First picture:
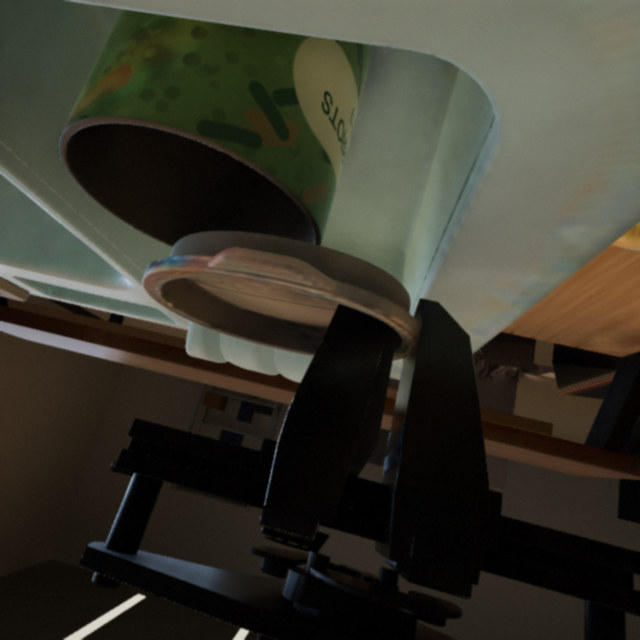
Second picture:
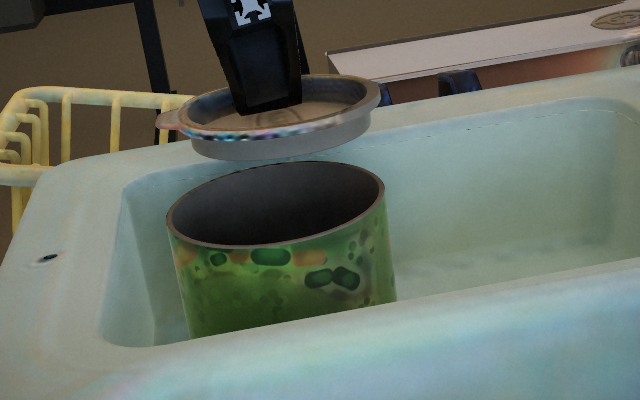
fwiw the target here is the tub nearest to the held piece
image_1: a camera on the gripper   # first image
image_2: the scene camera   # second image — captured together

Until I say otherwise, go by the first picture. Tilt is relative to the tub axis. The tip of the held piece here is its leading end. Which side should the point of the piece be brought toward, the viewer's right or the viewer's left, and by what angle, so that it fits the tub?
The viewer's right, 2°

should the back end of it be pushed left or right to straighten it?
left

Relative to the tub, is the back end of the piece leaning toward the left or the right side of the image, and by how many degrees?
Toward the right side, 2 degrees

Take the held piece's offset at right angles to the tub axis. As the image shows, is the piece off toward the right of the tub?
Yes

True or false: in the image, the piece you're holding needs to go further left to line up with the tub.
True
